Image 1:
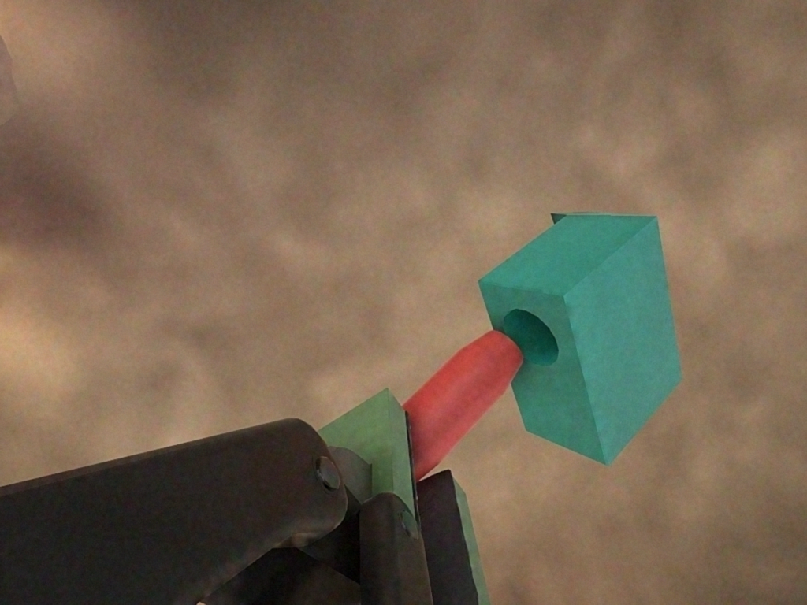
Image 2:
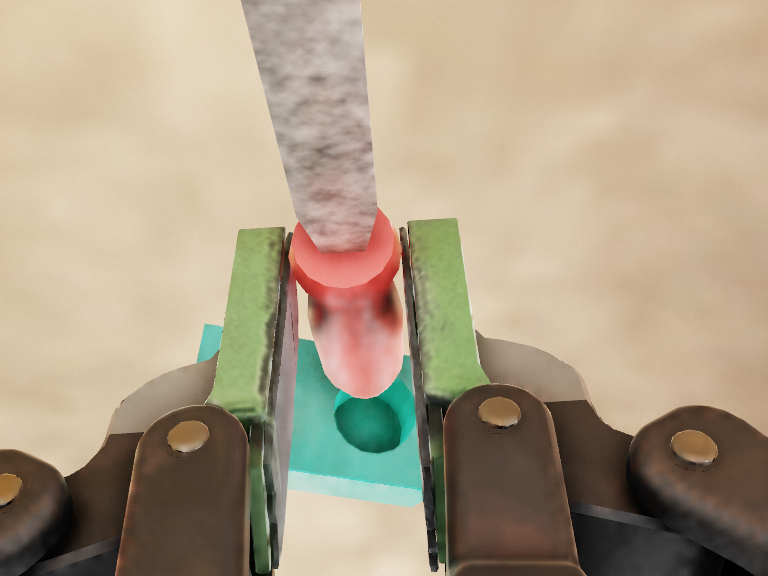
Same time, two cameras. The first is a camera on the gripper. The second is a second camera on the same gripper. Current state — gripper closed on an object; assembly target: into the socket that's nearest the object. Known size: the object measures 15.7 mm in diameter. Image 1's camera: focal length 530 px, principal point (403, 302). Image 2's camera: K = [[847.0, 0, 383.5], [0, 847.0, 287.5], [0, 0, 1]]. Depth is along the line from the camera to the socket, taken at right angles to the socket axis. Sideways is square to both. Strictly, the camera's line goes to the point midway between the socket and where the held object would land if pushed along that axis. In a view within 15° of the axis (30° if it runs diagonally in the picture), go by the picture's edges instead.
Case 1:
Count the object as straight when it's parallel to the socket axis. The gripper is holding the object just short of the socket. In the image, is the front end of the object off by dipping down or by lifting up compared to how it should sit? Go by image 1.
up

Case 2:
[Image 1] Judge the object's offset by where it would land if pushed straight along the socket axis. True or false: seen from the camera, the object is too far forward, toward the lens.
False

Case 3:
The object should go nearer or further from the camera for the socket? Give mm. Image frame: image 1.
Nearer, 8 mm.

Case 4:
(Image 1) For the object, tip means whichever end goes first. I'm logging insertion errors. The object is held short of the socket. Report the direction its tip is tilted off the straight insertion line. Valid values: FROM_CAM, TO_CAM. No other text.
TO_CAM

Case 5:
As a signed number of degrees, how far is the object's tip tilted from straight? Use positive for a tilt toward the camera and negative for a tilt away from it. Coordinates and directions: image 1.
+7°

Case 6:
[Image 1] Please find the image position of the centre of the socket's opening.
(529, 337)

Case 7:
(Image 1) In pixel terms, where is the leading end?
(504, 347)

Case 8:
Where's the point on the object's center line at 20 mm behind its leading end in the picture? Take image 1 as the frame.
(454, 399)

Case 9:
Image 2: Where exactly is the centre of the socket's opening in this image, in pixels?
(375, 411)

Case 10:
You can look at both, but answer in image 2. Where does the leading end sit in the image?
(364, 370)

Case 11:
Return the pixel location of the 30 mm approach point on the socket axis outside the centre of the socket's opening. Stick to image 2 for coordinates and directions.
(391, 379)

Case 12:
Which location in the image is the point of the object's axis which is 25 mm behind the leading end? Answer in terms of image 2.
(357, 330)

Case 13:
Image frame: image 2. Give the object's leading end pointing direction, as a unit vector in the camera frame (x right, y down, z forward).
[0.03, 0.37, 0.93]

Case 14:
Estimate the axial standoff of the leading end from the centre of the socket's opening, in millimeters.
2

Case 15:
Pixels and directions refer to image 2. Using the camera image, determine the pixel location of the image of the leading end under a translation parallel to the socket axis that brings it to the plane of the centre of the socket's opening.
(363, 372)

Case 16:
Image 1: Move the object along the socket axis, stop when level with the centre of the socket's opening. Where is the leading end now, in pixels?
(510, 342)

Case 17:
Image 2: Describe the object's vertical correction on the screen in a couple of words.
Move it down
